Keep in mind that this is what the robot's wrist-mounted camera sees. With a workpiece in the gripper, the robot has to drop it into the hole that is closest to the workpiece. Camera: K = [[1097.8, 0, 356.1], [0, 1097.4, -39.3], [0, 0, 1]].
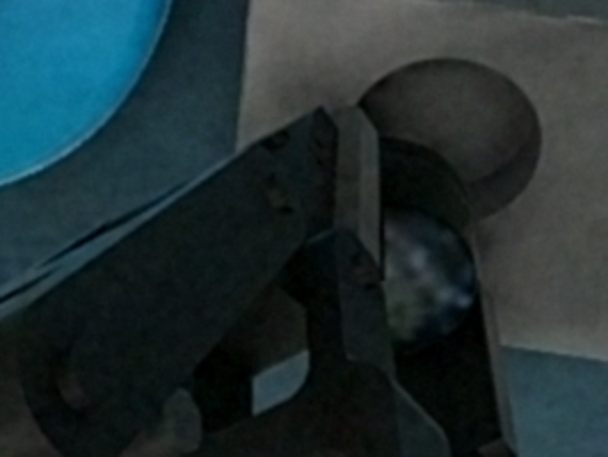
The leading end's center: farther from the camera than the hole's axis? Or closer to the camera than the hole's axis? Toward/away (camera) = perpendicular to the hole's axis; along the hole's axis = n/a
farther
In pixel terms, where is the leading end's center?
(381, 210)
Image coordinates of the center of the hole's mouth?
(441, 145)
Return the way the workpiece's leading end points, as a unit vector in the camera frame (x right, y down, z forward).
[0.04, -0.42, 0.91]
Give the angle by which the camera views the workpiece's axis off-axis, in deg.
37.6
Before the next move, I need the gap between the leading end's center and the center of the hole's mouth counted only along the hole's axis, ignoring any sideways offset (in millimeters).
1.5
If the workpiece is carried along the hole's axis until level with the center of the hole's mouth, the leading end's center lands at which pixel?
(381, 204)
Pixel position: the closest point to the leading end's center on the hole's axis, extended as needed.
(441, 150)
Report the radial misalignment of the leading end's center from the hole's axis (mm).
15.8
